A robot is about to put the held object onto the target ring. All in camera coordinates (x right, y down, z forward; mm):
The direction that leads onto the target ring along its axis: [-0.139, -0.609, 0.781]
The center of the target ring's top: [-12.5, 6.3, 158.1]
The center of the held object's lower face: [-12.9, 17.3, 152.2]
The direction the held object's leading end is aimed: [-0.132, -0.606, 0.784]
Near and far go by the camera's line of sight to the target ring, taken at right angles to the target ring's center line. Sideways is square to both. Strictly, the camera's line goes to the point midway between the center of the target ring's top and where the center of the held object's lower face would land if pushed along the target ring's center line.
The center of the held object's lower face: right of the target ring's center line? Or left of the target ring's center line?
Left

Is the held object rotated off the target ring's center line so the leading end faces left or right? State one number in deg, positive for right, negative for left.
0

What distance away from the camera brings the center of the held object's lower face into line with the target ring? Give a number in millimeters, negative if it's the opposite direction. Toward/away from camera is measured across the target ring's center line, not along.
-4.9
